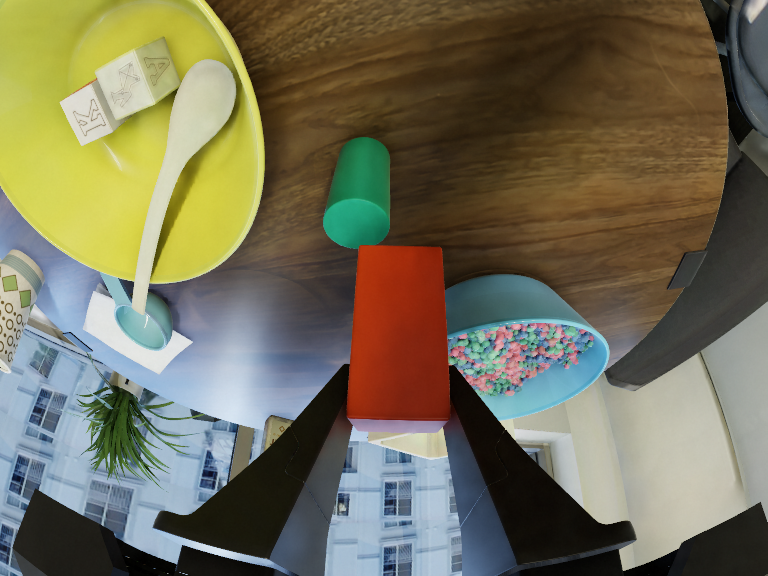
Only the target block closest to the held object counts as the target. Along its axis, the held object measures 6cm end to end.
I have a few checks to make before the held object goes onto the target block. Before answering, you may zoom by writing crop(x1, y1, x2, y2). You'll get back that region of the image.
crop(210, 110, 580, 480)
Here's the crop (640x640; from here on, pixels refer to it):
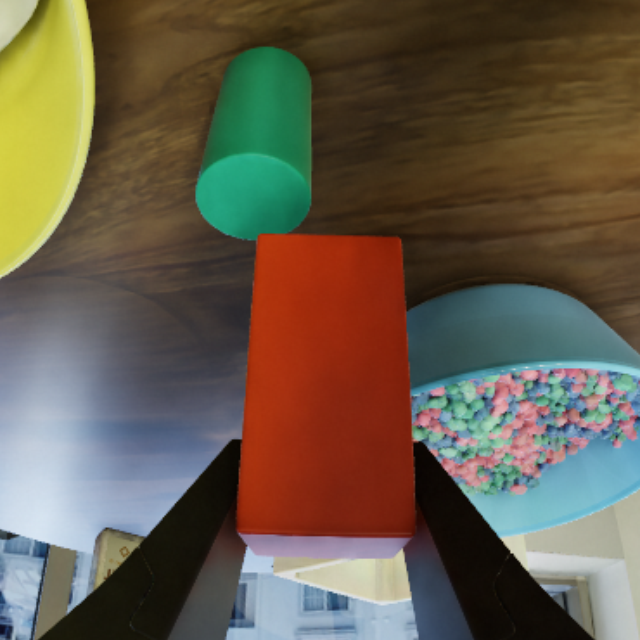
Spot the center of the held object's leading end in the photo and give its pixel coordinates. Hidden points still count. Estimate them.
(329, 272)
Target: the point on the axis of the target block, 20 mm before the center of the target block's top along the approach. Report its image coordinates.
(245, 258)
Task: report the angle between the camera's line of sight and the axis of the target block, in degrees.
40°
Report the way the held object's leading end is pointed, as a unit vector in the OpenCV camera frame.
[0.03, -0.87, 0.49]
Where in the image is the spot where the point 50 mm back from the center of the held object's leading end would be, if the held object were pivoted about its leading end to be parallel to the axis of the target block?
(328, 483)
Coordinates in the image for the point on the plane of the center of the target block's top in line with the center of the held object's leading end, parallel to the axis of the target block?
(328, 205)
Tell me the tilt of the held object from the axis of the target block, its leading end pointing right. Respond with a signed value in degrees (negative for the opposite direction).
0
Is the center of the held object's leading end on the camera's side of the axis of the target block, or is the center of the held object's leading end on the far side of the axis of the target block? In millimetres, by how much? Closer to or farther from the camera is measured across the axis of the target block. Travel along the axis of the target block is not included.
0 mm
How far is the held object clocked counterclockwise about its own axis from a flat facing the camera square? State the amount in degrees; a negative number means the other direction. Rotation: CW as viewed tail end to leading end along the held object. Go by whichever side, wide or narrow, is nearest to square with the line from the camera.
0
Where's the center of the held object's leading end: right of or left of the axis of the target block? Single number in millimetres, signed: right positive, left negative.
+19
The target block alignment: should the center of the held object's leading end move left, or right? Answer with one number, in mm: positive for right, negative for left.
-19
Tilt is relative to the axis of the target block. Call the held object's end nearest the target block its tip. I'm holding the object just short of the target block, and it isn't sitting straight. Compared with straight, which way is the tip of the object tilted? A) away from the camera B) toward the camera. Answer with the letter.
B
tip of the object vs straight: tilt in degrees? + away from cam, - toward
-10°
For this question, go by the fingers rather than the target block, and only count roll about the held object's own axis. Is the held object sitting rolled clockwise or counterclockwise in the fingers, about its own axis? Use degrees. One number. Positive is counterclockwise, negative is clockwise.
0
